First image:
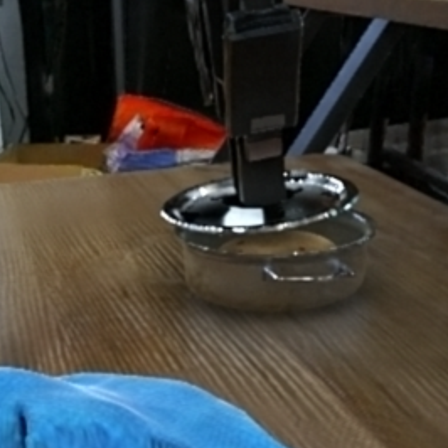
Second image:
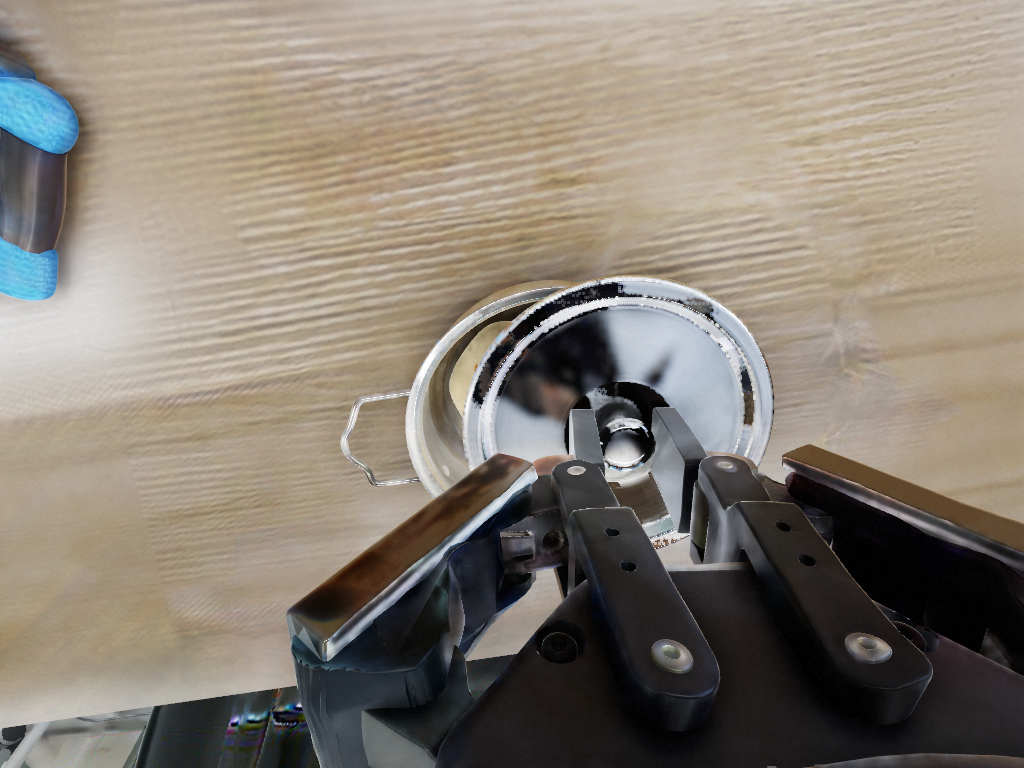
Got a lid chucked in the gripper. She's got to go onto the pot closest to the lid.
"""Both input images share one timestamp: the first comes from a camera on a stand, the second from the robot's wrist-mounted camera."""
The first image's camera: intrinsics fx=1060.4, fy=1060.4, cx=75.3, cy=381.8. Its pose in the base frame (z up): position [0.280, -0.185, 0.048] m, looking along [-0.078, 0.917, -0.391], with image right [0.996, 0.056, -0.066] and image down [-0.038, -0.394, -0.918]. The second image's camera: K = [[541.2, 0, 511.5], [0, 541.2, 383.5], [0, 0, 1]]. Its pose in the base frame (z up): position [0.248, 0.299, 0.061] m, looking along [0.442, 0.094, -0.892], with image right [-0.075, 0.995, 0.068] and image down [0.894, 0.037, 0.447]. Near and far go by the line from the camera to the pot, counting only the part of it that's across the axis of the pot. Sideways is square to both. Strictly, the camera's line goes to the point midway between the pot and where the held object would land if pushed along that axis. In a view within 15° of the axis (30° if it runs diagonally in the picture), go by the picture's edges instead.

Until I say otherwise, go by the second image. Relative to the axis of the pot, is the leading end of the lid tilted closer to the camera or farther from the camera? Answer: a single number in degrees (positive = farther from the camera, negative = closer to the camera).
4.9
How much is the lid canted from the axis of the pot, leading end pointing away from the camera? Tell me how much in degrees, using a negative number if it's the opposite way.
4.9
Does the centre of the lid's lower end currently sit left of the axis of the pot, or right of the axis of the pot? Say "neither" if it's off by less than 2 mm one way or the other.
Right
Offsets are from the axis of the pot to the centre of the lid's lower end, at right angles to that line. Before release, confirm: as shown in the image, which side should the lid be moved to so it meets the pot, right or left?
Left
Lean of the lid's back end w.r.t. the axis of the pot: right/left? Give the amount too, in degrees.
0.2° left
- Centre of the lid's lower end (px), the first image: (258, 205)
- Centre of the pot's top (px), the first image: (274, 226)
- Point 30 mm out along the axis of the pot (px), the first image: (274, 165)
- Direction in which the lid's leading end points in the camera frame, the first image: [0.14, 0.90, 0.42]
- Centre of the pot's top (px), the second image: (555, 430)
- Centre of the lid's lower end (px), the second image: (616, 427)
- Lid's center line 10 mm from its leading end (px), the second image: (623, 442)
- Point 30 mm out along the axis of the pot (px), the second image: (570, 486)
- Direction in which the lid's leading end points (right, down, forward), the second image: [-0.03, -0.37, 0.93]
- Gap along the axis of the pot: 6 mm
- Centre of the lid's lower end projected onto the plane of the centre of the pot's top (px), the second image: (612, 417)
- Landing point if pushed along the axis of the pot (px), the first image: (258, 217)
